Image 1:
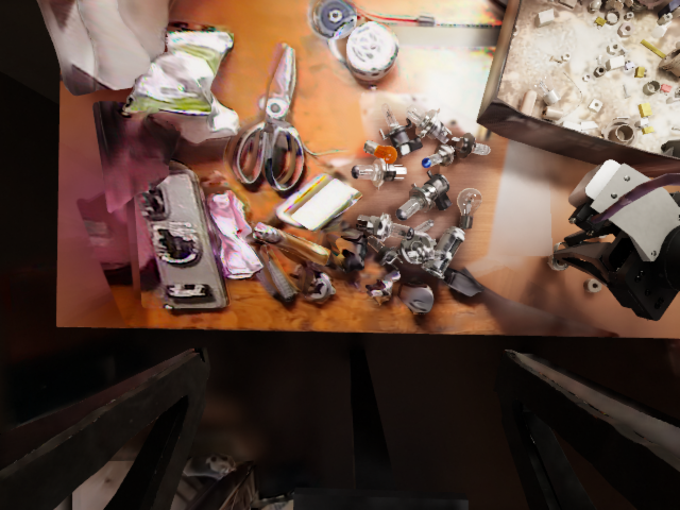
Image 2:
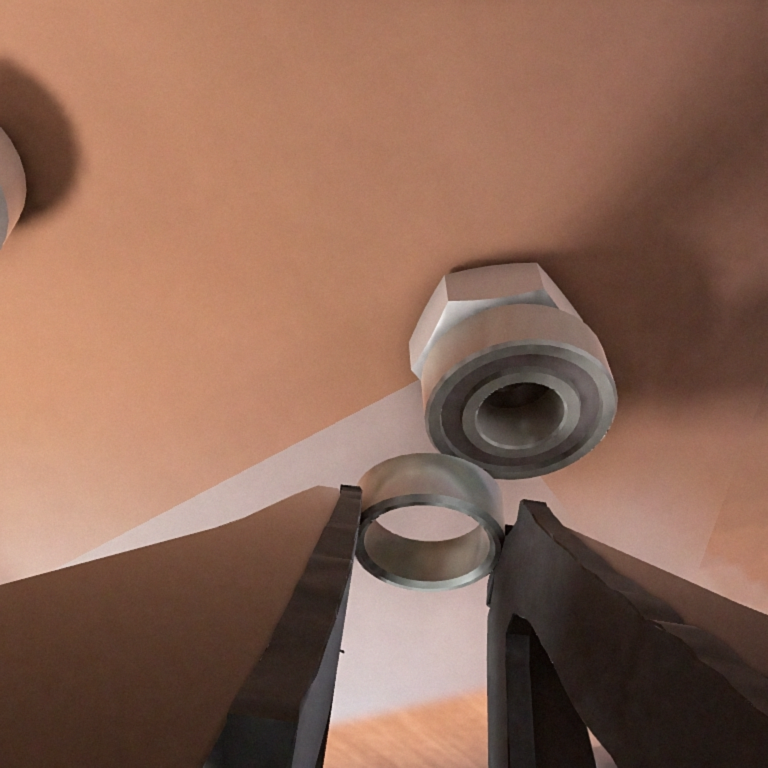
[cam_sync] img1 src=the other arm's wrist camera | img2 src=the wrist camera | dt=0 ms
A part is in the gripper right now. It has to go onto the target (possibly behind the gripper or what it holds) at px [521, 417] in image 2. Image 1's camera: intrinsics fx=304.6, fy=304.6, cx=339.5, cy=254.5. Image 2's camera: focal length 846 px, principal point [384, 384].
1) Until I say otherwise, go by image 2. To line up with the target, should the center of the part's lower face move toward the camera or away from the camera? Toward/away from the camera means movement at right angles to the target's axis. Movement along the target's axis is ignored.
toward

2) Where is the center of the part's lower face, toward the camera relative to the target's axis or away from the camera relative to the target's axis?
away
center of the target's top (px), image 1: [561, 261]
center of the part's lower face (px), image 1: [560, 249]
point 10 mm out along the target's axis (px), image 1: [567, 261]
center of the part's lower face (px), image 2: [428, 500]
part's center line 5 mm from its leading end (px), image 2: [426, 534]
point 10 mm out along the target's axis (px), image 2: [533, 484]
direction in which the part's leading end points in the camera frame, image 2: [0.07, -0.67, 0.74]
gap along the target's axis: 3.0 mm
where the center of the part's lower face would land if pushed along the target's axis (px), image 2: [426, 481]
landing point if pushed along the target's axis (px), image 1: [558, 250]
